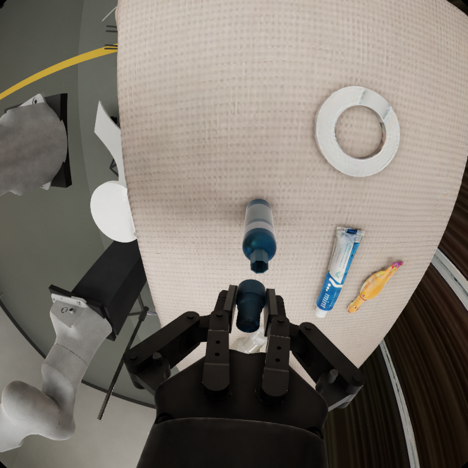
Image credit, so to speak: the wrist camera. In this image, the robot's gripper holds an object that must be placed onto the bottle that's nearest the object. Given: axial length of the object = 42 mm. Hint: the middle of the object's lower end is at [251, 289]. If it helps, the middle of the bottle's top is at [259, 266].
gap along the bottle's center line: 34 mm
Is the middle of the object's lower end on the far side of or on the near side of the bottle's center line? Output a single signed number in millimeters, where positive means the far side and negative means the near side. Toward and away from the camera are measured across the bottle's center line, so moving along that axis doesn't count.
-2
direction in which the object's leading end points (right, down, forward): [0.11, -0.46, 0.88]
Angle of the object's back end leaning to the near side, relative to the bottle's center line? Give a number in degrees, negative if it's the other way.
3
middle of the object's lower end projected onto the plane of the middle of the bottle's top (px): [252, 265]
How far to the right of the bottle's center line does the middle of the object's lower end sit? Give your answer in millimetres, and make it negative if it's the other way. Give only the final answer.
-7
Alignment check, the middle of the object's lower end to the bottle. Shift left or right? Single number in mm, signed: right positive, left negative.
7
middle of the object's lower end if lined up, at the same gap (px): [259, 291]
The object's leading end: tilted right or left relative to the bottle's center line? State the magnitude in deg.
right, 1 degree
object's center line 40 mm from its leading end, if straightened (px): [250, 326]
